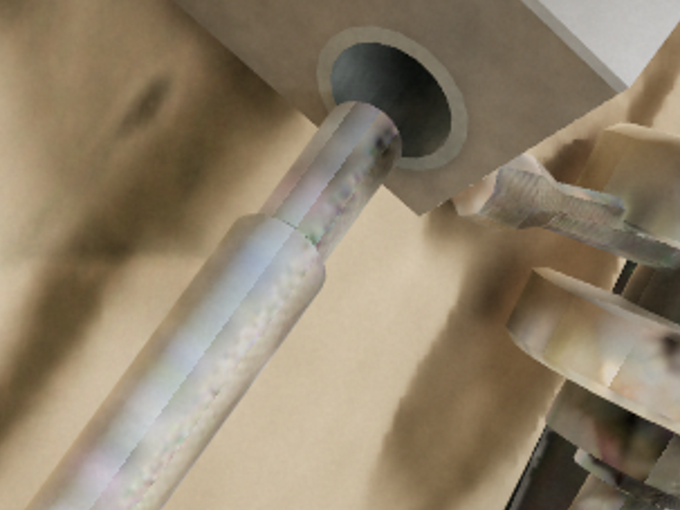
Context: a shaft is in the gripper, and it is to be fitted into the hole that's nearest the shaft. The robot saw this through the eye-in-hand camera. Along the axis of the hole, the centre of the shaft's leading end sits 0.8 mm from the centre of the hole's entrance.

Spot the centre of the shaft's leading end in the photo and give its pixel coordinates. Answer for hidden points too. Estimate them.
(364, 136)
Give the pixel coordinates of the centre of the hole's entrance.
(388, 104)
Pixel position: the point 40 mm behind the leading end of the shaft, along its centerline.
(151, 432)
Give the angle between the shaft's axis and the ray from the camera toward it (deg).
63°
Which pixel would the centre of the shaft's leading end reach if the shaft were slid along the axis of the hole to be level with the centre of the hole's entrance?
(368, 130)
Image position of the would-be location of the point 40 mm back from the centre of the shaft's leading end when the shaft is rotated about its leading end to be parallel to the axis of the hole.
(145, 429)
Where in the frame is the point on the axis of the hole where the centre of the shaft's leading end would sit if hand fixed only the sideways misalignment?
(384, 109)
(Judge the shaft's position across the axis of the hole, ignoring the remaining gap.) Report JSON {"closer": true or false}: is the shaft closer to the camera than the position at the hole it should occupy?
{"closer": false}
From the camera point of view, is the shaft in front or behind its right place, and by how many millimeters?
Behind, 7 mm
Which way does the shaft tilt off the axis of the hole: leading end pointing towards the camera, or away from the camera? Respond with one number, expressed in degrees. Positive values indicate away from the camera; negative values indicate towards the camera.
+1
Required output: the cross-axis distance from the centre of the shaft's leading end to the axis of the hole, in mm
7 mm
